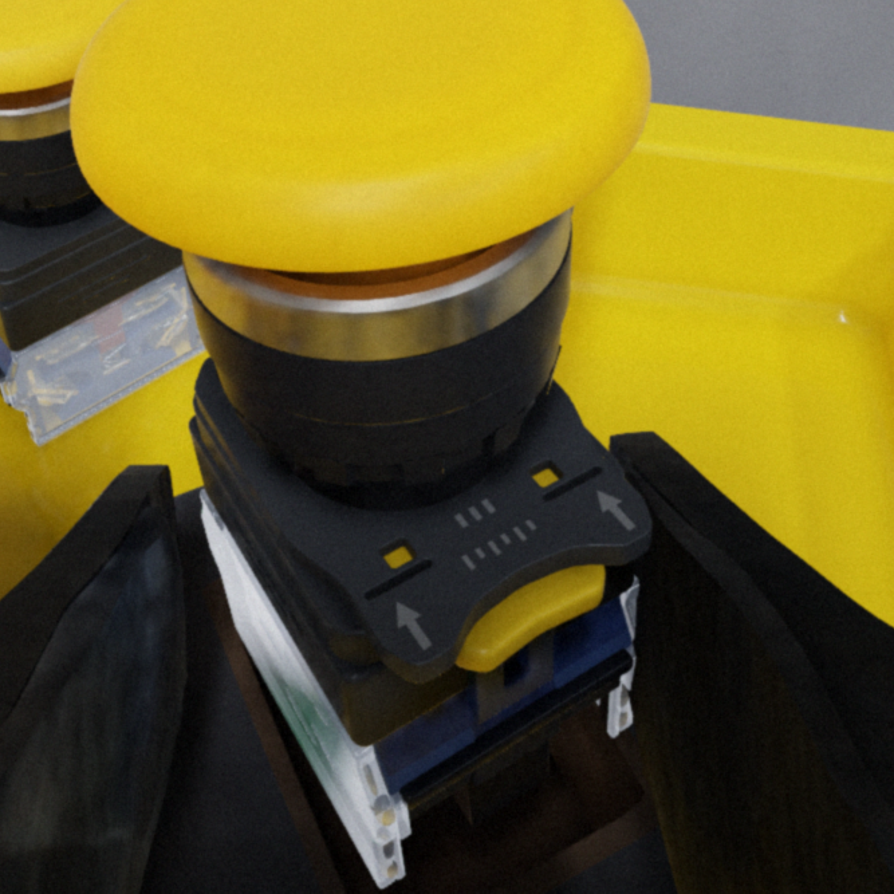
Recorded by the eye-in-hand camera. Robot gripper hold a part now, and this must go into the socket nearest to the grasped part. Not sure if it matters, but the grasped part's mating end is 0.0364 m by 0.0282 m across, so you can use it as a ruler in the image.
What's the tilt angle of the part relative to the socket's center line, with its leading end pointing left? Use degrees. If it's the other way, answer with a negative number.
-7

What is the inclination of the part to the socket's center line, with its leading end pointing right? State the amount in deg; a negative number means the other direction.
7

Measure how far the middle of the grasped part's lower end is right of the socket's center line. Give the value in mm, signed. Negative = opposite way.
0

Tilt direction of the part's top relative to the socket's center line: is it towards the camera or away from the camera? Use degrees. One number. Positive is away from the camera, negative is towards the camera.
6

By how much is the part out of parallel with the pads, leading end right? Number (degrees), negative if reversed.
3

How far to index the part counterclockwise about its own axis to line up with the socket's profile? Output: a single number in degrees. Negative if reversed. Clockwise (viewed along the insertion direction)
-4

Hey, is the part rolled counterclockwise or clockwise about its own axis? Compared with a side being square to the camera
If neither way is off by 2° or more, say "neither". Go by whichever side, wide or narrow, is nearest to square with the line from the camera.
Counterclockwise

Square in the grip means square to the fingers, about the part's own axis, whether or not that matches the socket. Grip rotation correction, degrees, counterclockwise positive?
-28°

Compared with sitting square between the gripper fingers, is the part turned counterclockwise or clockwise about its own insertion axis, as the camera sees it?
Counterclockwise

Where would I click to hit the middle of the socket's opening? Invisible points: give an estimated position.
[426, 693]

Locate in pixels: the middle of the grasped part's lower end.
[425, 674]

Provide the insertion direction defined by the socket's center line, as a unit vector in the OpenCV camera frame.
[-0.07, 0.71, 0.70]

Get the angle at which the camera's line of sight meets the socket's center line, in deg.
24°

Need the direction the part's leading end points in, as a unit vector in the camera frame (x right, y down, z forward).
[0.05, 0.79, 0.61]

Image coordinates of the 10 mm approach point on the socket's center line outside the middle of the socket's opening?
[432, 649]

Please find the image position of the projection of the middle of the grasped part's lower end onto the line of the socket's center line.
[428, 673]

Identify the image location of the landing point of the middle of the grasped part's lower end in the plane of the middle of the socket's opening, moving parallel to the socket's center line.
[422, 694]
